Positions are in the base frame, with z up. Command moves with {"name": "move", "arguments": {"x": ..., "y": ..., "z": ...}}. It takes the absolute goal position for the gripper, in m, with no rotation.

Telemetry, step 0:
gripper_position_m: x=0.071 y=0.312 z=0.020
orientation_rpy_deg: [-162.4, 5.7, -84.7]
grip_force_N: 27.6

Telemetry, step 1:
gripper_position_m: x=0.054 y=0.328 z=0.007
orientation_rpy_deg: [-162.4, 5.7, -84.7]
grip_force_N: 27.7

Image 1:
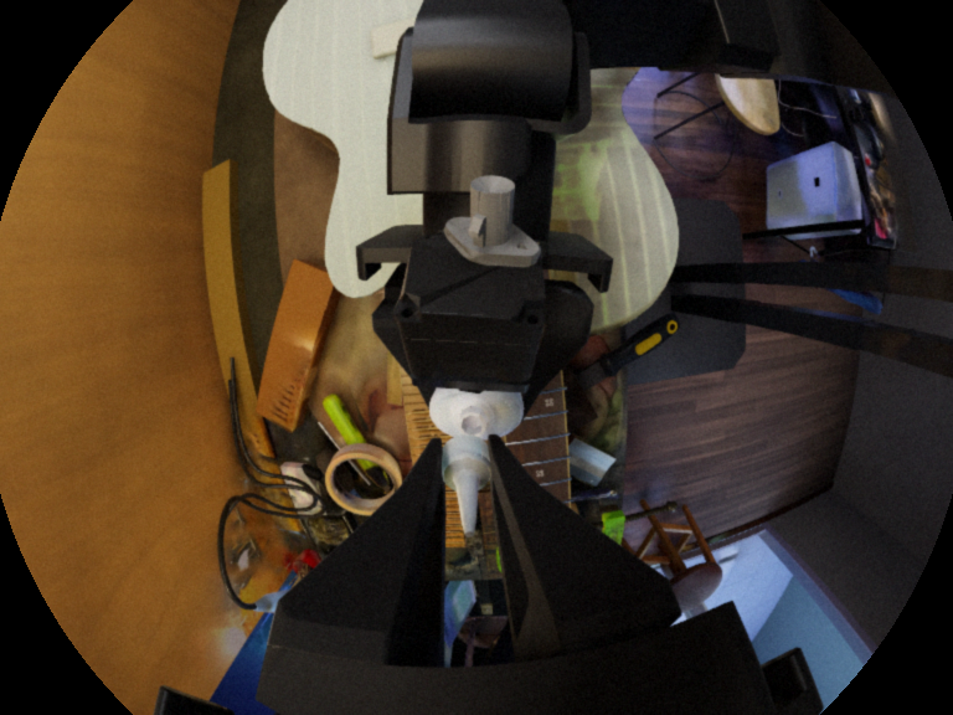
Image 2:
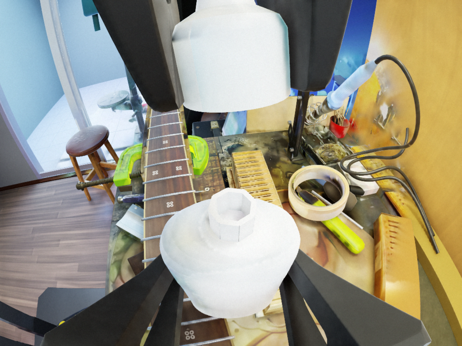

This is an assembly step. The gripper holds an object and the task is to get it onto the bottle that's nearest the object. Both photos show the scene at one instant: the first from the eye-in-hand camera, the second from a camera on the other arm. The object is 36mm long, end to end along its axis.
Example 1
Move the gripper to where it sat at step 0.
{"name": "move", "arguments": {"x": 0.071, "y": 0.312, "z": 0.020}}
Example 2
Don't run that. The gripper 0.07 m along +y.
{"name": "move", "arguments": {"x": 0.054, "y": 0.398, "z": 0.007}}
